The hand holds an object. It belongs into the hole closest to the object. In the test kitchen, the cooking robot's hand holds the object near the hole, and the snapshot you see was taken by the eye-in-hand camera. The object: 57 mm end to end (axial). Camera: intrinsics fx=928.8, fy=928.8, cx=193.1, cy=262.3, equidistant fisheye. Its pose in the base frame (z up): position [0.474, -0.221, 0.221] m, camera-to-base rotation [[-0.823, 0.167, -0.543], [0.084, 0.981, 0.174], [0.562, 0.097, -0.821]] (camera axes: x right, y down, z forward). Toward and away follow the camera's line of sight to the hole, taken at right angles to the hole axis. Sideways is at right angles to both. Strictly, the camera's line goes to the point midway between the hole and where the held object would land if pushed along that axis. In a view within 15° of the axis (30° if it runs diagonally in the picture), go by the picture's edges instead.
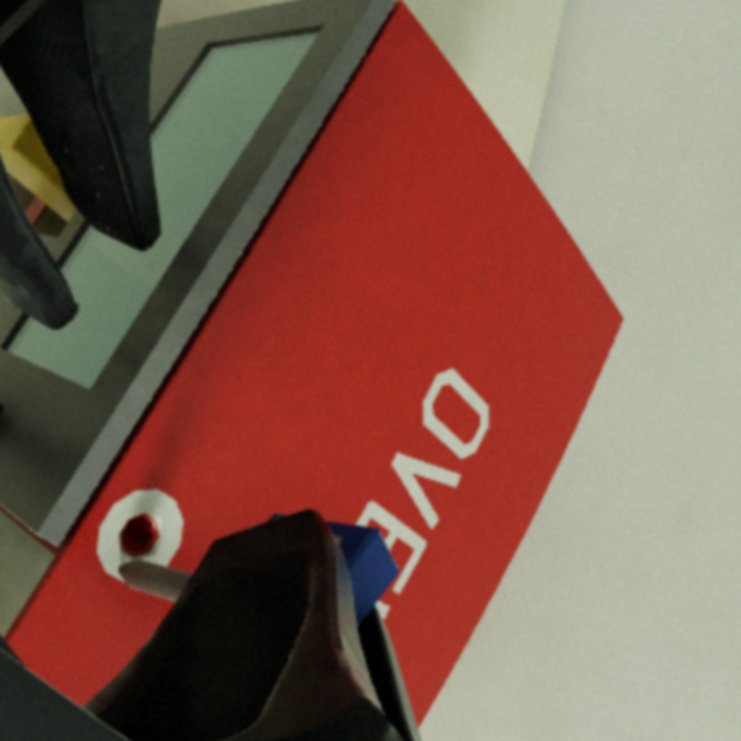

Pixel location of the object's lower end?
(121, 569)
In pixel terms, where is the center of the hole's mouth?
(141, 536)
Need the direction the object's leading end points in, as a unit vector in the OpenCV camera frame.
[-0.63, 0.09, 0.78]
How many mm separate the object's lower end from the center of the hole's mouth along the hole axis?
1 mm
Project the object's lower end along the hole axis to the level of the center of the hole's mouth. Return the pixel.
(119, 567)
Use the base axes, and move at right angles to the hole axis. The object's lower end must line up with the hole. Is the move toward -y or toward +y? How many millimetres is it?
-y, 5 mm
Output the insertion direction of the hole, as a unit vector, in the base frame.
[0.00, 0.00, -1.00]
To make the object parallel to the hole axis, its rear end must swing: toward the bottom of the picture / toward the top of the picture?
Down
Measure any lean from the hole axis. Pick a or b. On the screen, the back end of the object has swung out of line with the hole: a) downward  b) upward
b
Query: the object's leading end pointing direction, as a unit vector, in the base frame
[0.11, 0.17, -0.98]
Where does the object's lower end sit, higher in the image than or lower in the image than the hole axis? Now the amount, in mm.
Lower, 8 mm
